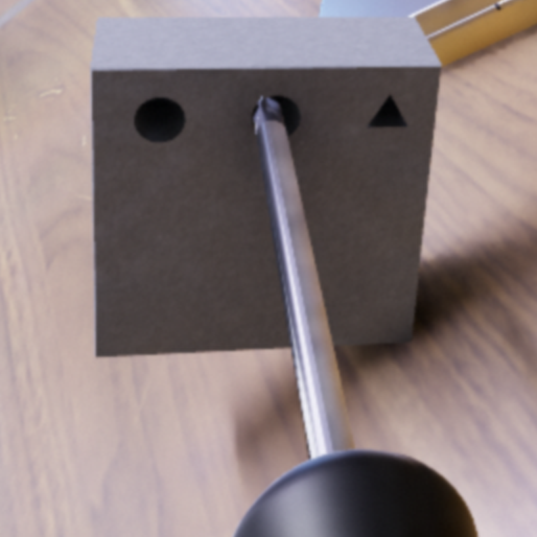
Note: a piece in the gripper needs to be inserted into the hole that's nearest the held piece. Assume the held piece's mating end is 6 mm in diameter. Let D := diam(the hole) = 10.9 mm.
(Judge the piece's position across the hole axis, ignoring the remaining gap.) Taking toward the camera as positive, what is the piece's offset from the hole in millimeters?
7.7 mm
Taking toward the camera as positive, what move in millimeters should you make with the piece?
-7.7 mm
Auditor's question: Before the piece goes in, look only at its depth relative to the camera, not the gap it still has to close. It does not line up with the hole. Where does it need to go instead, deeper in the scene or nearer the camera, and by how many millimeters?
Deeper in the scene, 7.7 mm
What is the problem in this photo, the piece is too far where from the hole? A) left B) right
A
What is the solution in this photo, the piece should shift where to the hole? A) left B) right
B
